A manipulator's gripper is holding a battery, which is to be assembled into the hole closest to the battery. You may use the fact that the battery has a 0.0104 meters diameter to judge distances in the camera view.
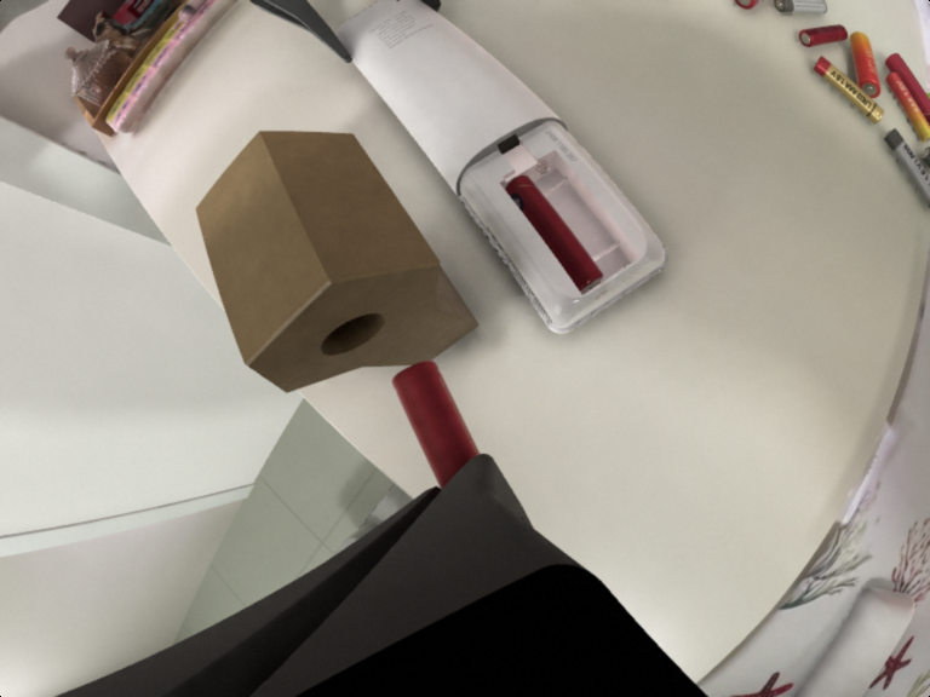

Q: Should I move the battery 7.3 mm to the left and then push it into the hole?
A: No. Swing the battery's rear end 5.8° to the right, pivoting on its leading end. Then make that move, and slide it straight in.
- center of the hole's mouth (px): (353, 335)
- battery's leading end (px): (412, 369)
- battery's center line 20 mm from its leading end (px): (454, 457)
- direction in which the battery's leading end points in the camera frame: [-0.43, -0.87, 0.22]
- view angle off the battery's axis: 76.5°
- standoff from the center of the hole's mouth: 12.5 mm
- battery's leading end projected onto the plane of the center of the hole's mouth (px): (384, 320)
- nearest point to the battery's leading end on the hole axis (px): (380, 385)
